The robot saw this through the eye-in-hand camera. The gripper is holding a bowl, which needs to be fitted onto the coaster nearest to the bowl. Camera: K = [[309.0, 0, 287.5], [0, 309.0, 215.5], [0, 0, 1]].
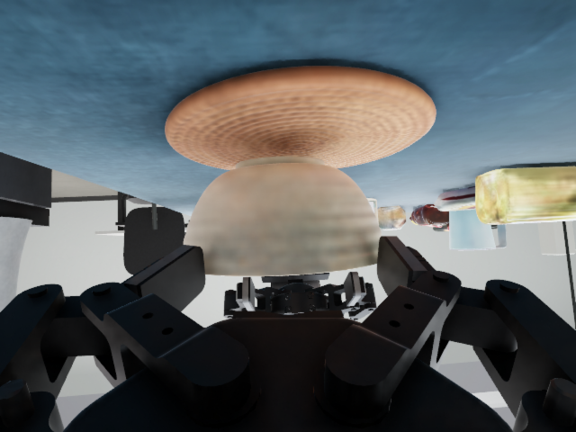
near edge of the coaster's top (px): (302, 85)
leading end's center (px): (280, 164)
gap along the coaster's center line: 11.6 mm
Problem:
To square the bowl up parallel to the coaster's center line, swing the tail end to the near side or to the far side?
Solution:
near side
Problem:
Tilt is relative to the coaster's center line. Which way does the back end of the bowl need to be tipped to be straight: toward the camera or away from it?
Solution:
The back end needs to be tipped toward the camera.
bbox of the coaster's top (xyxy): [169, 84, 432, 173]
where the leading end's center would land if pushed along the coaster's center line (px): (279, 145)
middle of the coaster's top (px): (299, 146)
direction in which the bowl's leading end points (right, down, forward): [-0.05, -1.00, 0.00]
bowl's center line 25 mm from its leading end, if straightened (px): (282, 205)
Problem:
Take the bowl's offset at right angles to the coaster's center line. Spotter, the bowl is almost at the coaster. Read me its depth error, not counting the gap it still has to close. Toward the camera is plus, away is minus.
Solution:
+5.0 mm
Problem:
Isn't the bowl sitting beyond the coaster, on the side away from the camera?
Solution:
No
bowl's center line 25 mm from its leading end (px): (282, 205)
